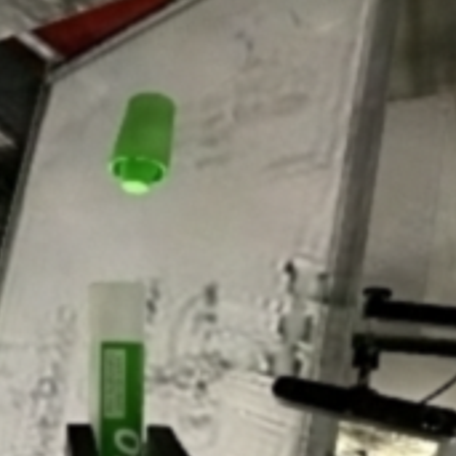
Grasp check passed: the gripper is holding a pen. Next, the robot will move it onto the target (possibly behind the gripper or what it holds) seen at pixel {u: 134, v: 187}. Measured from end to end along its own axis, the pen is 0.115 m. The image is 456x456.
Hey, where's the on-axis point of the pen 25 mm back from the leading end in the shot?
[116, 364]
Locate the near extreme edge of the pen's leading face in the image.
[118, 280]
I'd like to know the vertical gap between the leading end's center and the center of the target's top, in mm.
31.9
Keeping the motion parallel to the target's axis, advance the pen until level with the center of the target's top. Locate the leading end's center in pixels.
[136, 191]
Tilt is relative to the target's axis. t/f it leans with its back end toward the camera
false
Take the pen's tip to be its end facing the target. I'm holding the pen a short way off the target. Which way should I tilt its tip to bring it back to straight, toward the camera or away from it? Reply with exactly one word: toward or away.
away
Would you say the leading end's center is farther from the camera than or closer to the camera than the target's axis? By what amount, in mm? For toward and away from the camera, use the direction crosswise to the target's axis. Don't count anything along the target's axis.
2.4 mm farther
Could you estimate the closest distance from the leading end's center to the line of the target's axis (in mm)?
2.6
